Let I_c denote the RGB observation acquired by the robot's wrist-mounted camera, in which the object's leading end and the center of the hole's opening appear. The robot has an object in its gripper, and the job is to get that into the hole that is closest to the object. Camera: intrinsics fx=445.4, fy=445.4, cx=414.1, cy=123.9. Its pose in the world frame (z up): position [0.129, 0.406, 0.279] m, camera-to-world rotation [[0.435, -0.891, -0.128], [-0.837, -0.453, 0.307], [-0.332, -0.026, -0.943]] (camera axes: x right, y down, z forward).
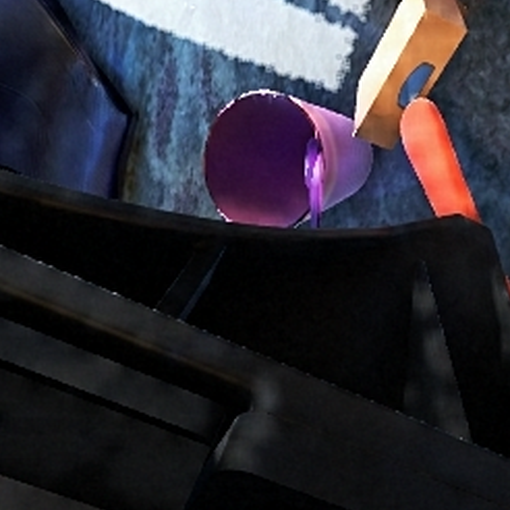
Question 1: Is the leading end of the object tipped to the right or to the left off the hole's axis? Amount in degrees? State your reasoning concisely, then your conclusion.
Leading end at (411, 110)
50 mm back along its center line: (446, 187)
If it were straight, that would be at (418, 187)
The difference has a component of 27.7 px to the right
At about 2.93 px/mm, that's 27.7 / 2.93 = 9.5 mm
Its rear end leans asin(9.5 / 50) = 11° that way, so its leading end points to the left
Answer: 11° left
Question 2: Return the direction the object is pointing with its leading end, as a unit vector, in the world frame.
[0.29, 0.70, -0.65]
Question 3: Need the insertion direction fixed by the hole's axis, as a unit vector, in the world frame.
[0.36, 0.55, -0.75]
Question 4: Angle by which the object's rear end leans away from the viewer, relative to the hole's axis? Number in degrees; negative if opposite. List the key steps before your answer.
Leading end at (411, 110)
50 mm back along its center line: (446, 187)
If it were straight, that would be at (418, 187)
The difference has a component of 4.6 px away from the viewer
At about 2.2 px/mm, that's 4.6 / 2.2 = 2.1 mm
Its rear end leans asin(2.1 / 50) = 2° that way, so its leading end points toward the viewer
Answer: 2
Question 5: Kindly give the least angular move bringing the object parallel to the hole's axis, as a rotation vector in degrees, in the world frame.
[-10, -1, -5]
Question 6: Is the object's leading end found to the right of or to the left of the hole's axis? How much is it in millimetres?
1.8 mm left
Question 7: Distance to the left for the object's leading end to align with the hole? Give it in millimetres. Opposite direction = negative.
-1.8
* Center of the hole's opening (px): (413, 85)
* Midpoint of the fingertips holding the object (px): (457, 240)
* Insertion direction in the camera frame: [-0.05, -0.55, 0.83]
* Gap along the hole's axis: 20.1 mm
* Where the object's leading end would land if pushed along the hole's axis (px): (409, 87)
